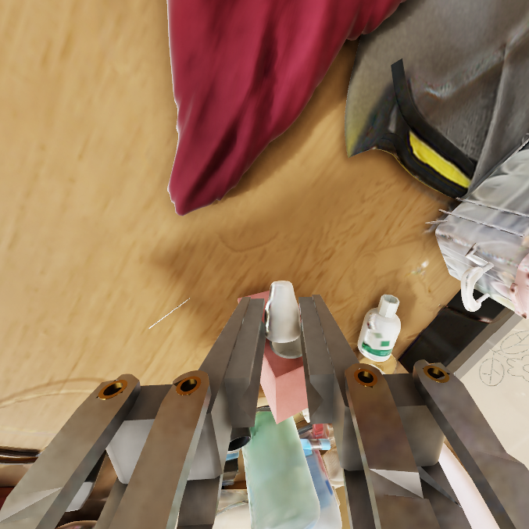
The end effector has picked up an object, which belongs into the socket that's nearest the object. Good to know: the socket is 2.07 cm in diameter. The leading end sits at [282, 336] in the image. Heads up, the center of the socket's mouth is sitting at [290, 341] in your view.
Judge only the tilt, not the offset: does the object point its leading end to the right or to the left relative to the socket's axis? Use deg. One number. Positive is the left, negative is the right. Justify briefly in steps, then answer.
Leading end at [282, 336]
30 mm back along its center line: [282, 282]
If it were straight, that would be at [282, 290]
The difference has a component of 1.0 px to the left
At about 1.97 px/mm, that's 1.0 / 1.97 = 0.5 mm
Its rear end leans asin(0.5 / 30) = 1° that way, so its leading end points to the right
Final answer: -1

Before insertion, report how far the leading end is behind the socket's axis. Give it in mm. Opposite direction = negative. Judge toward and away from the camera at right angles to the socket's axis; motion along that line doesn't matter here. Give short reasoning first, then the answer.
Leading end at [282, 336], socket at [290, 341]
Gap along the axis ≈ 4.0 mm
Pushed straight in, it lands at [282, 341]
Its miss has a component of 0.3 px toward the viewer
Scale that way ≈ 1.38 px/mm
Offset = 0.3 / 1.38 = 0.2 mm
Final answer: -0.2

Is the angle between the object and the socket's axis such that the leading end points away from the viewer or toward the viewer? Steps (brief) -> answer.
If it were straight, the object would be seen about 44° from end-on
It's seen about 67° from end-on
Its rear end leans 67 - 44 = 23° away from the viewer, so its leading end points toward the viewer
Final answer: Toward

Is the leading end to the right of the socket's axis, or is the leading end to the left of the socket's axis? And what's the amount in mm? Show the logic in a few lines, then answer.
Leading end at [282, 336], socket at [290, 341]
Gap along the axis ≈ 4.0 mm
Pushed straight in, it lands at [282, 341]
Its miss has a component of 7.8 px to the left
Scale that way ≈ 1.8 px/mm
Offset = 7.8 / 1.8 = 4.3 mm
Final answer: 4.3 mm left

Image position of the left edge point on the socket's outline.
[272, 341]

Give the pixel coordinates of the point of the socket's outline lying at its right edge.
[309, 341]

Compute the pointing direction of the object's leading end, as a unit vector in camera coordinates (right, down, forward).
[0.00, 0.99, 0.10]

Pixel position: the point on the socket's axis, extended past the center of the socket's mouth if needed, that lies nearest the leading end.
[290, 335]

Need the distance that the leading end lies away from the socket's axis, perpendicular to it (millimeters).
4.4
